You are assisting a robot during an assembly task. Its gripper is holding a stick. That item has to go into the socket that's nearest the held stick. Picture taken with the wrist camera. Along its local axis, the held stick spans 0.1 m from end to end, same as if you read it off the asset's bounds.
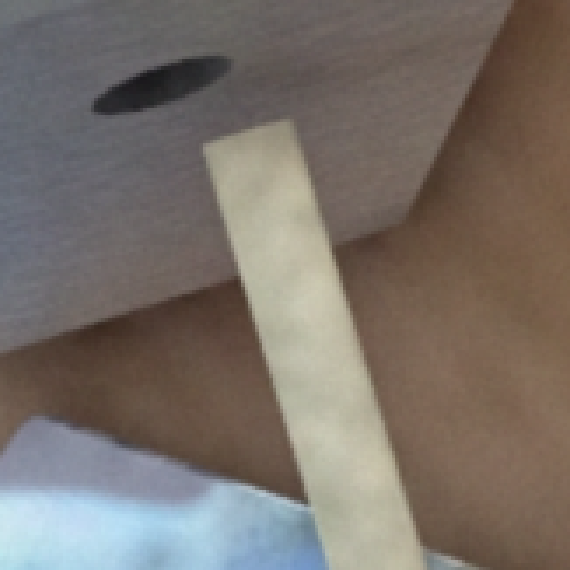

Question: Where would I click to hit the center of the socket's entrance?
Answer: (162, 85)

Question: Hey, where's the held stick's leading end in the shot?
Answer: (247, 133)

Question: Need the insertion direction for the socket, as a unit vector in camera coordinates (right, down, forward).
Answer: [-0.35, -0.92, 0.17]

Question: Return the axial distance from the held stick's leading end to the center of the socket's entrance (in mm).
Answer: 2.4 mm

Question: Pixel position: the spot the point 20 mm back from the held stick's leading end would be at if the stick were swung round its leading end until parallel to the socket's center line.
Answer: (378, 501)

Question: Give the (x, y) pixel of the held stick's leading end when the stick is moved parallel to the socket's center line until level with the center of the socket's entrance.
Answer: (231, 89)

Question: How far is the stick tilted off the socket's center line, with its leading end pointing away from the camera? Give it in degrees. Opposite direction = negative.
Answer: -10

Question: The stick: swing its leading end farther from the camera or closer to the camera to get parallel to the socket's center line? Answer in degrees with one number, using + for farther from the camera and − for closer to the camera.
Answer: 10

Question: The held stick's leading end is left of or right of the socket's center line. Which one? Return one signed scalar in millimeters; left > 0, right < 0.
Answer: -3.2

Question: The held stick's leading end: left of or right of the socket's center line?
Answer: Right

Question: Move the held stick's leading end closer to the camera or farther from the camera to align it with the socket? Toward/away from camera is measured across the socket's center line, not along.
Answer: Closer

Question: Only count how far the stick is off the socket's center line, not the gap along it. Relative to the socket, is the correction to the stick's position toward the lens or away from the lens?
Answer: Toward the lens

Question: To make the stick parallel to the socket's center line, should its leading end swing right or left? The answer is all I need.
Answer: Left

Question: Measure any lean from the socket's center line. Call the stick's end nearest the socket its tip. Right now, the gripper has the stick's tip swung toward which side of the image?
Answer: Right

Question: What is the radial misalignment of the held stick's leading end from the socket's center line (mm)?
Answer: 6.1 mm
